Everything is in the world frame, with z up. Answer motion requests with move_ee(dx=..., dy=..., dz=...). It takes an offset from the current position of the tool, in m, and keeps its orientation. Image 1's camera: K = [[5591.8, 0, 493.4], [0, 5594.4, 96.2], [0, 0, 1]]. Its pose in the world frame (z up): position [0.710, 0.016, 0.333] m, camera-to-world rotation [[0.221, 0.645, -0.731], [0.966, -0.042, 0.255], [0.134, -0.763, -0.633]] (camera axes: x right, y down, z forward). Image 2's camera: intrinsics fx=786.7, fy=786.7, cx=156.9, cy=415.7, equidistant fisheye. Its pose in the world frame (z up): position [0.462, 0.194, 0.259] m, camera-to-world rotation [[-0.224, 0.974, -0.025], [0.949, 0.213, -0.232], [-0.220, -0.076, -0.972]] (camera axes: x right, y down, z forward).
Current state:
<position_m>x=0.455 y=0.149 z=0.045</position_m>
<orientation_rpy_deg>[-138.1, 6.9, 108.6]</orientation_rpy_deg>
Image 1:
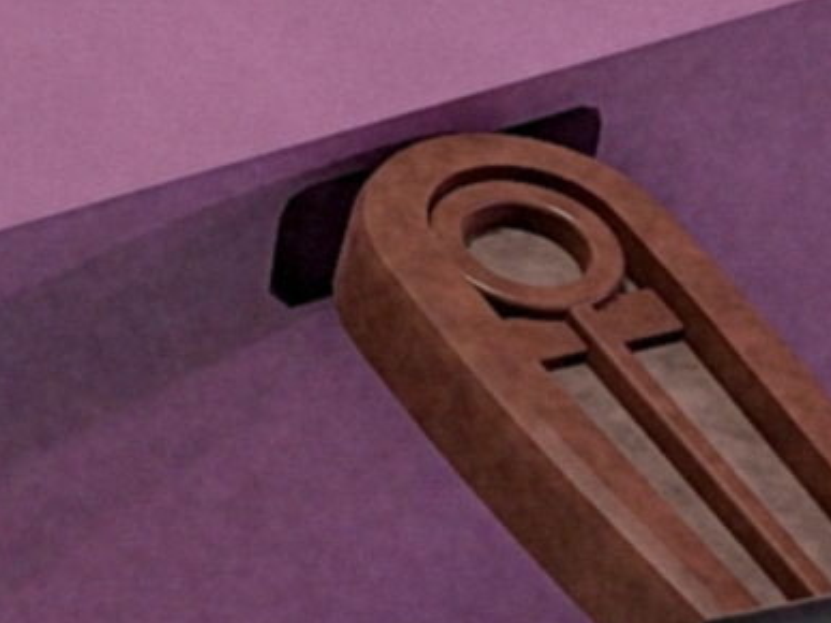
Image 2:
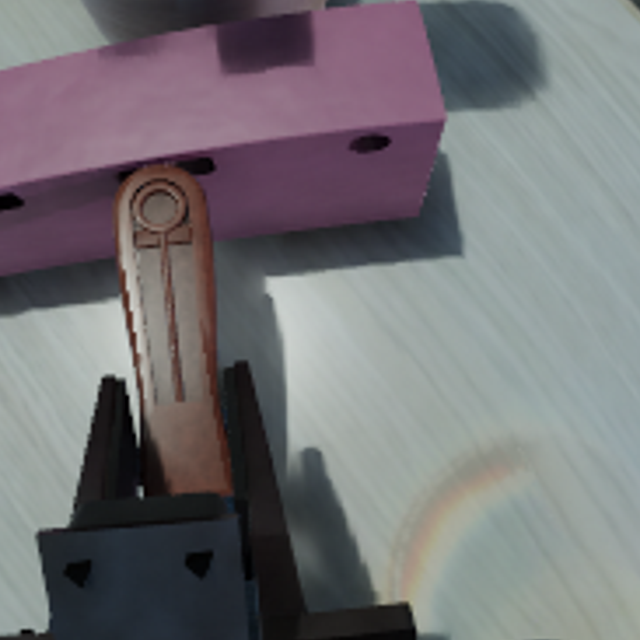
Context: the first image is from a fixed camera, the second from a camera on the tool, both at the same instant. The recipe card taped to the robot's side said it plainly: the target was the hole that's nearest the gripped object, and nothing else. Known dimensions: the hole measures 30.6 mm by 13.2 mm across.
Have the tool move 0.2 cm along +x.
move_ee(dx=0.002, dy=0.000, dz=0.000)
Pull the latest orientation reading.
[-138.1, 6.9, 108.6]
